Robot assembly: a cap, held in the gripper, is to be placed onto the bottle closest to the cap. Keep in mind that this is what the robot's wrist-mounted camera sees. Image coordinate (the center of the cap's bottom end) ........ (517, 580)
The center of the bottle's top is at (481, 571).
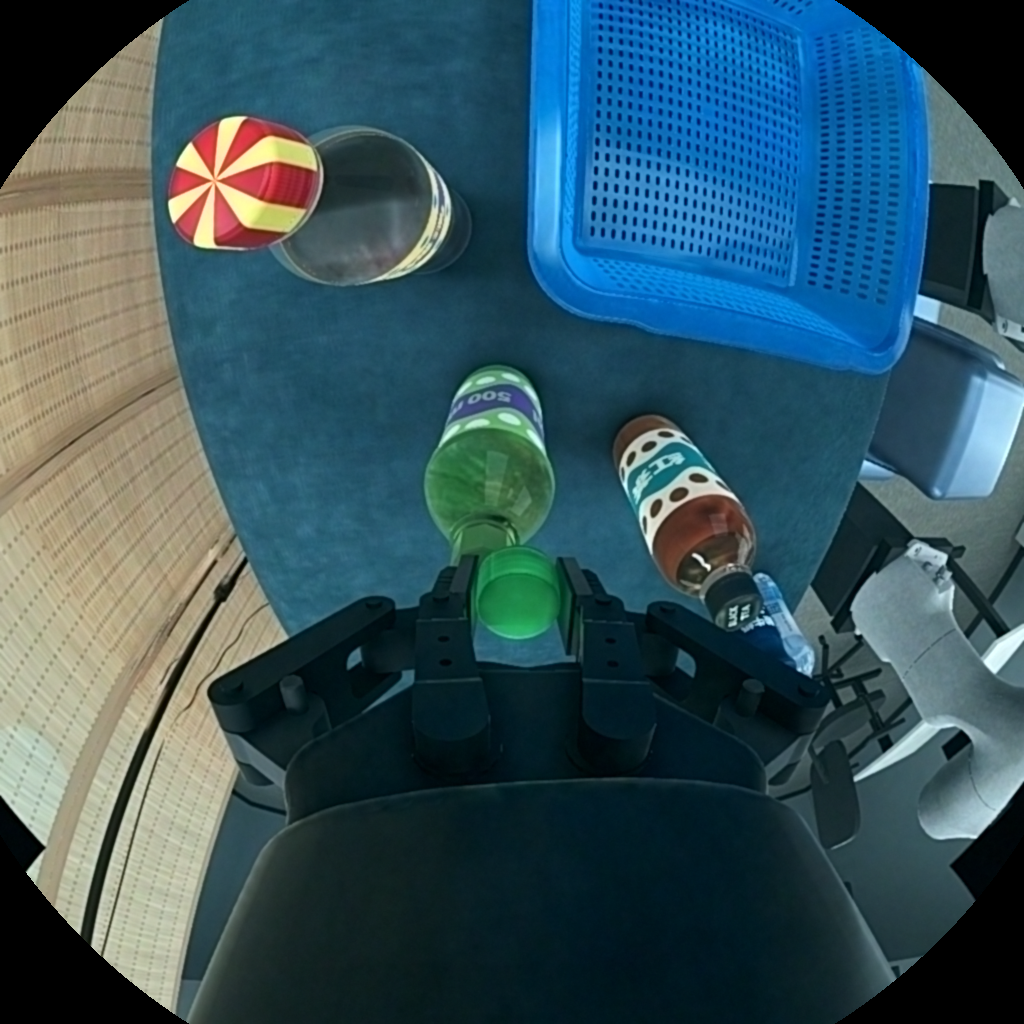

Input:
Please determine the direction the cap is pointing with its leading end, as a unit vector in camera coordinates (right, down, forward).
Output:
[0.00, -0.38, 0.93]

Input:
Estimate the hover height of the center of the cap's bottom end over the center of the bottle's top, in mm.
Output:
5 mm

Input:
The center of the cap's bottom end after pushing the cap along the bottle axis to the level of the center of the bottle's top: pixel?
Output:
(517, 571)

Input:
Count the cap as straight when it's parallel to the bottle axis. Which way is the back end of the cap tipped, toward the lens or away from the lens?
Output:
Toward the lens

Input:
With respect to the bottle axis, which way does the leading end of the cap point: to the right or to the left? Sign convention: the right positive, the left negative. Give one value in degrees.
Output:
0.7
